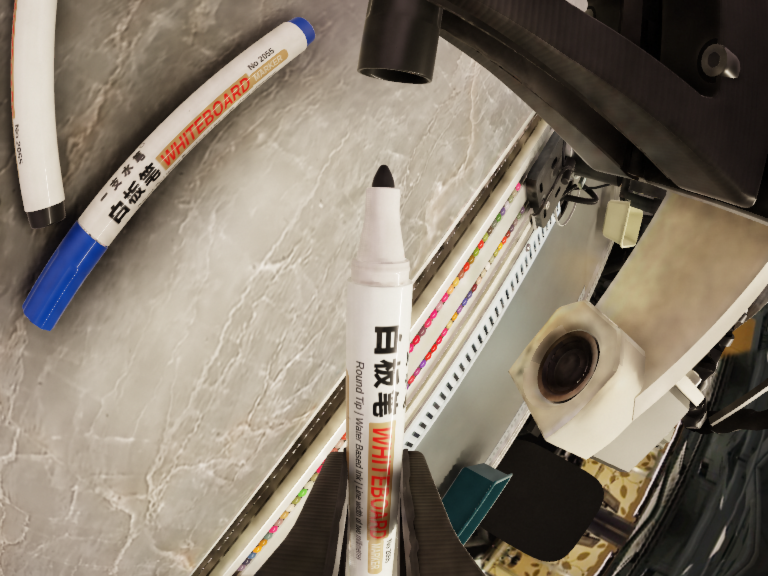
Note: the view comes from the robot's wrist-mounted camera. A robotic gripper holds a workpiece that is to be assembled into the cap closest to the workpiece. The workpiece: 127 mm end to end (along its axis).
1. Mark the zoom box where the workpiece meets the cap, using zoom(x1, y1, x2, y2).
zoom(250, 30, 530, 310)
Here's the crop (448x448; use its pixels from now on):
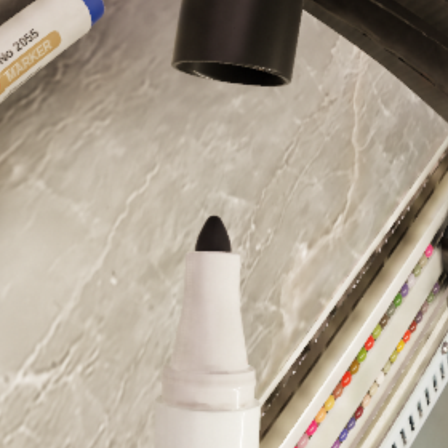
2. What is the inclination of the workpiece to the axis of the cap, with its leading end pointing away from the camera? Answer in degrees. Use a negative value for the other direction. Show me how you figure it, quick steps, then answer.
If it were straight, the workpiece would be seen about 94° from end-on
It's seen about 84° from end-on
Its back end leans 94 - 84 = 10° nearer to the camera, so its leading end points further from the camera
Final answer: 10
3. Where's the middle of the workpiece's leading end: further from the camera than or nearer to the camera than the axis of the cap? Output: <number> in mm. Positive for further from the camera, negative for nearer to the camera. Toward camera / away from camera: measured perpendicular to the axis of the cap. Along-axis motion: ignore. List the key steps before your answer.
Leading end at (214, 215), cap at (230, 74)
Gap along the axis ≈ 17.4 mm
Pushed straight in, it lands at (235, 80)
Its miss has a component of 6.1 px further from the camera
Scale that way ≈ 1.34 px/mm
Offset = 6.1 / 1.34 = 4.6 mm
Final answer: 4.6
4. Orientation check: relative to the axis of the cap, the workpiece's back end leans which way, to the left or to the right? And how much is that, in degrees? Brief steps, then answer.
Leading end at (214, 215)
20 mm back along its center line: (208, 371)
If it were straight, that would be at (192, 364)
The difference has a component of 16.8 px to the right
At about 7.63 px/mm, that's 16.8 / 7.63 = 2.2 mm
Its back end leans asin(2.2 / 20) = 6° that way, so its leading end points to the left
Final answer: 6° right
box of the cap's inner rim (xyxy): [178, 62, 283, 85]
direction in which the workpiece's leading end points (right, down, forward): [0.04, -0.98, -0.21]
